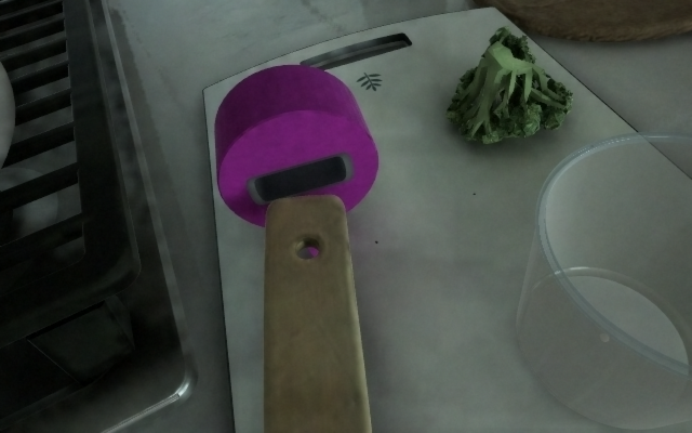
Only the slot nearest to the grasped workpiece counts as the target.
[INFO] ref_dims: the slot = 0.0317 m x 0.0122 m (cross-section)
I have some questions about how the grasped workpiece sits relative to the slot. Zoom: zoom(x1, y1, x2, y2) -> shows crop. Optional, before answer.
zoom(110, 83, 460, 433)
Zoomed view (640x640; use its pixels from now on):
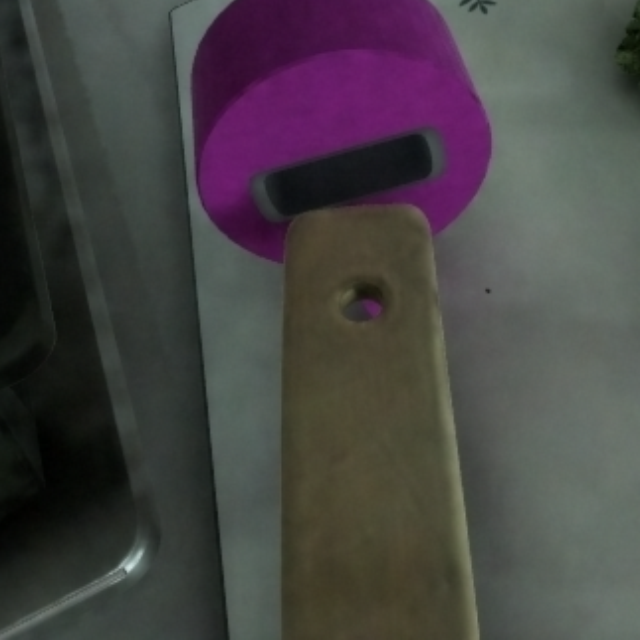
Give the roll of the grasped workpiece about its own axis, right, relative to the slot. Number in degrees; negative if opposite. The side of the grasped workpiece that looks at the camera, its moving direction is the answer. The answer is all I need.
7
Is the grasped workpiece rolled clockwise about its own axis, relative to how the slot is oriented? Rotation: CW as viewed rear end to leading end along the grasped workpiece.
yes
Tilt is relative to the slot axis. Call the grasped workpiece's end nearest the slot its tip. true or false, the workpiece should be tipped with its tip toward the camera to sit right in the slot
false
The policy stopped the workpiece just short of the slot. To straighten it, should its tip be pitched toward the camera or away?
Its tip should be pitched away from the camera.
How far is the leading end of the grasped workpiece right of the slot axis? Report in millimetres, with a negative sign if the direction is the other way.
-0.2
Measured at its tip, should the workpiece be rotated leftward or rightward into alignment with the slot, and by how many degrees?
Leftward, 8°
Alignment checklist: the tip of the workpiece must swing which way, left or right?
left
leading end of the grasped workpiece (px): (357, 211)
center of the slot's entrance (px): (350, 176)
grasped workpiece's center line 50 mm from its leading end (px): (371, 492)
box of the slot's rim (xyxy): [258, 130, 435, 219]
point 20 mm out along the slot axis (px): (369, 256)
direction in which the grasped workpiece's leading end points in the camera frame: [-0.09, -0.84, 0.54]
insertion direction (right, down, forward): [-0.23, -0.75, 0.62]
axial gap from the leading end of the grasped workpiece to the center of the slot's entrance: 9.2 mm
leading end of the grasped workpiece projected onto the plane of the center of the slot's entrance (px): (349, 176)
